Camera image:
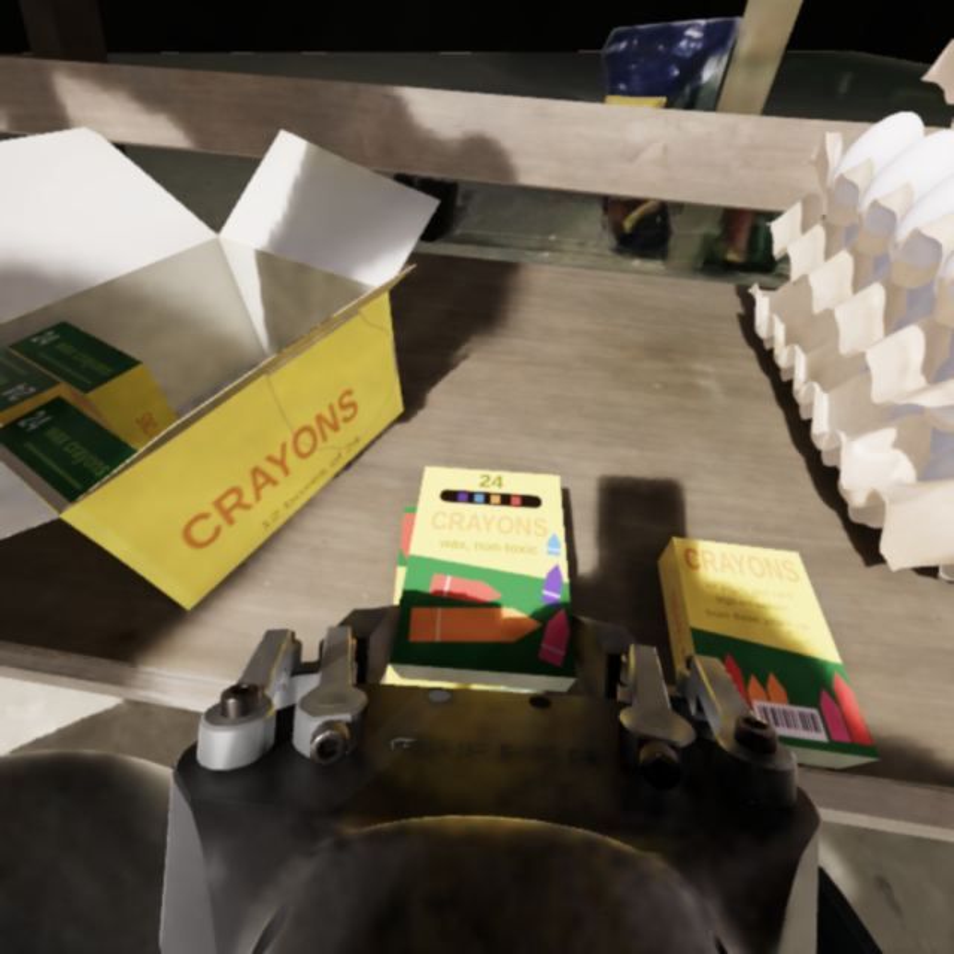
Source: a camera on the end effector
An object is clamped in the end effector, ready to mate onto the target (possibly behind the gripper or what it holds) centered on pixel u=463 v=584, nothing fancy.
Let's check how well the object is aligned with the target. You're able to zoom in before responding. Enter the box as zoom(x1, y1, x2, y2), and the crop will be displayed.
zoom(250, 480, 680, 910)
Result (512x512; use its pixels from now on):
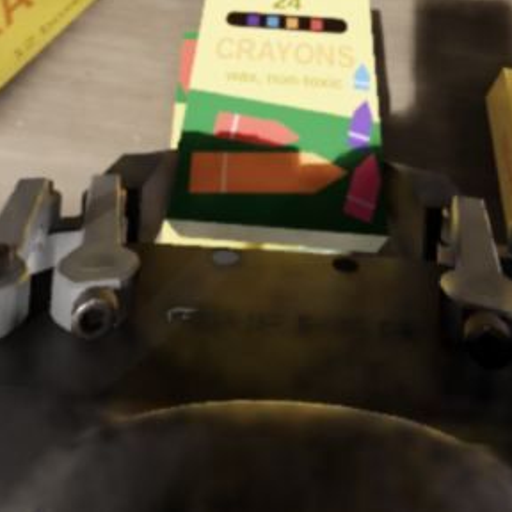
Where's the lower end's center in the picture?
[283, 117]
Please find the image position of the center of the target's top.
[254, 125]
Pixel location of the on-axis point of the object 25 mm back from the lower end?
[286, 87]
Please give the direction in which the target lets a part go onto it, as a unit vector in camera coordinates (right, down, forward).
[-0.04, 0.62, 0.78]
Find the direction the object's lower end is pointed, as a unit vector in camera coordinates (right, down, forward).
[-0.03, 0.64, 0.77]
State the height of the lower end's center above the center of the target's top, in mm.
10 mm
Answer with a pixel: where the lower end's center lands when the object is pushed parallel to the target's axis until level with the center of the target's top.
[282, 128]
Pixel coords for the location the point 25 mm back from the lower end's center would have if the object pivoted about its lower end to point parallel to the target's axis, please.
[287, 88]
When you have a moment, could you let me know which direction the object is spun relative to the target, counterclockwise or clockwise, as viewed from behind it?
Clockwise
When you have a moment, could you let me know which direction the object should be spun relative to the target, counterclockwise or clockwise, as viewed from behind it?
Counterclockwise
